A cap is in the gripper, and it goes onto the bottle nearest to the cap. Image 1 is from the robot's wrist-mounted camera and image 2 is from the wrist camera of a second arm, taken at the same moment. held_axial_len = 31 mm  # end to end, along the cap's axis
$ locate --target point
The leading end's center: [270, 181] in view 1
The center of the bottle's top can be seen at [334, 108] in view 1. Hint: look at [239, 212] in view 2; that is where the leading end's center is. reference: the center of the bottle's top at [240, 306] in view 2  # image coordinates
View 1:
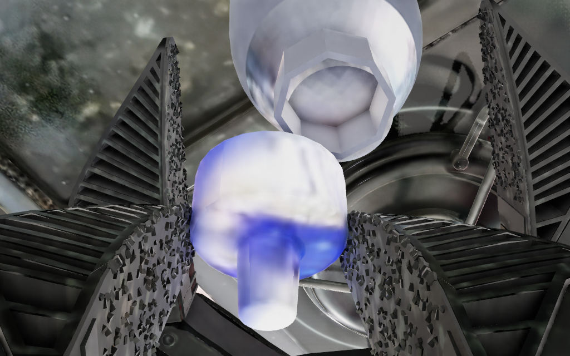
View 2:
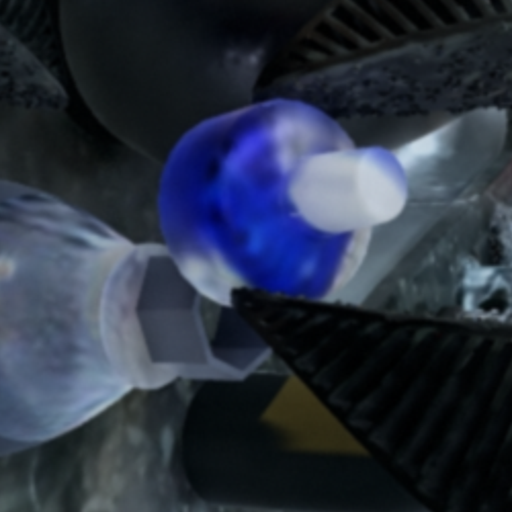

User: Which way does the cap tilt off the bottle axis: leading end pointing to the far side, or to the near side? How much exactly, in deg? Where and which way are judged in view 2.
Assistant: Far side, 15 degrees
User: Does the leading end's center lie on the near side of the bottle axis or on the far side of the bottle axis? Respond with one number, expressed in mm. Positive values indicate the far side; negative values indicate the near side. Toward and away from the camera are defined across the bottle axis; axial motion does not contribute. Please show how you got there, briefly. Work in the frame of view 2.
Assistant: View 2: leading end at [239, 212], bottle at [240, 306]
View 1: leading end at [270, 181], bottle at [334, 108]
Let g be the gap along the axis, d the offset away from view 2's camera, and s the offset downward in view 2
s ≈ -15.1 mm
In view 2 it looks 0.0 mm out along the axis: 0.8 g + 0.6 d + 0.03 s = 0.0
In view 1 it looks 12.3 mm out along the axis: 0.46 g - 0.89 d + 0.01 s = 12.3
Solving: g = 8.0 mm, d = -9.9 mm
Final answer: -9.9
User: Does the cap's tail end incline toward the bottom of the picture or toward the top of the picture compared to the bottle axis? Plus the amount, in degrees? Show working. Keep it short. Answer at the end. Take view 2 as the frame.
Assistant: Leading end at [239, 212]
30 mm back along its center line: [379, 184]
If it were straight, that would be at [413, 200]
The difference has a component of 14.5 px toward the top of the picture
At about 7.28 px/mm, that's 14.5 / 7.28 = 2.0 mm
Its tail end leans asin(2.0 / 30) = 4° that way, so its leading end points toward the bottom of the picture
Final answer: Up, 4 degrees
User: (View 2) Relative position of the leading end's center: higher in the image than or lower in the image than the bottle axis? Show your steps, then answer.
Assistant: Leading end at [239, 212], bottle at [240, 306]
Gap along the axis ≈ 8.0 mm
Pushed straight on, it lands at [198, 215]
Its miss has a component of 92.7 px toward the top of the picture
Scale that way ≈ 6.13 px/mm
Offset = 92.7 / 6.13 = 15.1 mm
Final answer: Higher
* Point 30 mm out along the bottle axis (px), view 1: [348, 191]
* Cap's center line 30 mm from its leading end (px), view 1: [267, 313]
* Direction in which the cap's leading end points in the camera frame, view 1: [0.00, -0.75, 0.66]
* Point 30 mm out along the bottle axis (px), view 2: [399, 304]
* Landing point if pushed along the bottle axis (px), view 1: [270, 161]
